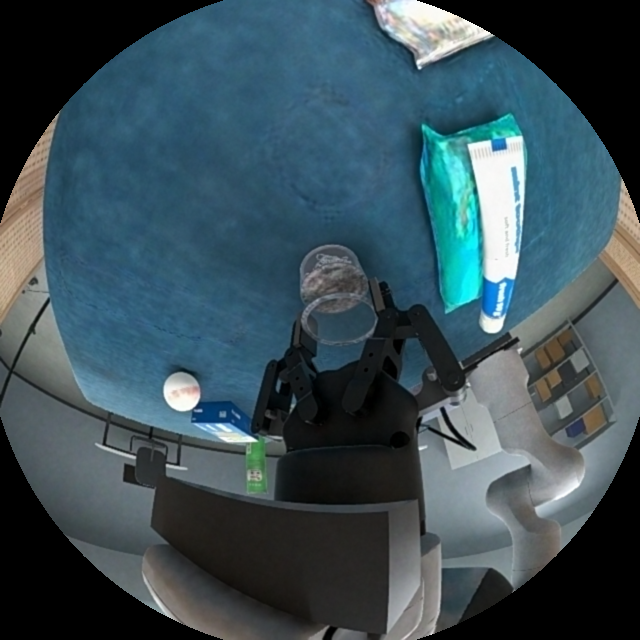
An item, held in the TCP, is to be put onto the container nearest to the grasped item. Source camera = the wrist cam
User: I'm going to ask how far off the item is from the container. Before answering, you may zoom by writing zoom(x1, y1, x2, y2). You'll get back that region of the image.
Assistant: zoom(270, 240, 420, 390)
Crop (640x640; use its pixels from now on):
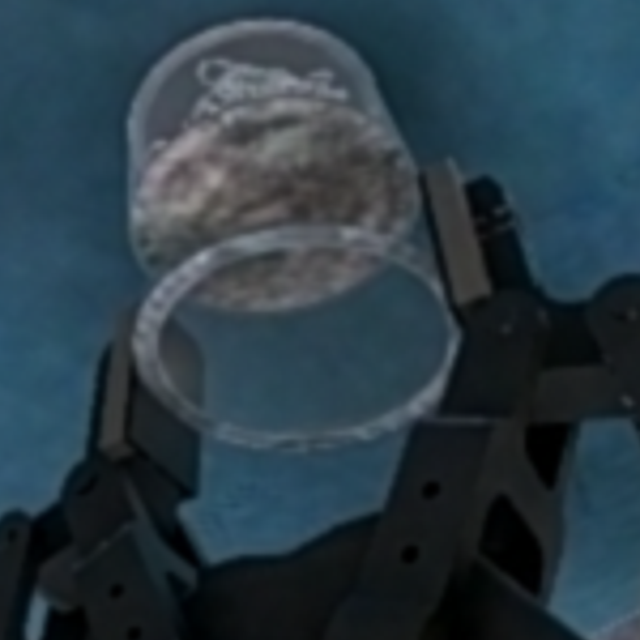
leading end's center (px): (303, 327)
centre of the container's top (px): (276, 215)
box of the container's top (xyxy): [129, 95, 418, 313]
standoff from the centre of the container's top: 27 mm
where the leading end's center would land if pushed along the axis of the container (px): (279, 225)
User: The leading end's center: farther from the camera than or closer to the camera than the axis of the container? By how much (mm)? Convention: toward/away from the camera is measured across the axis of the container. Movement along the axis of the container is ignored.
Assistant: 3 mm farther
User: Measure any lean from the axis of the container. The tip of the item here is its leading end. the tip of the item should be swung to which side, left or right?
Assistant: left
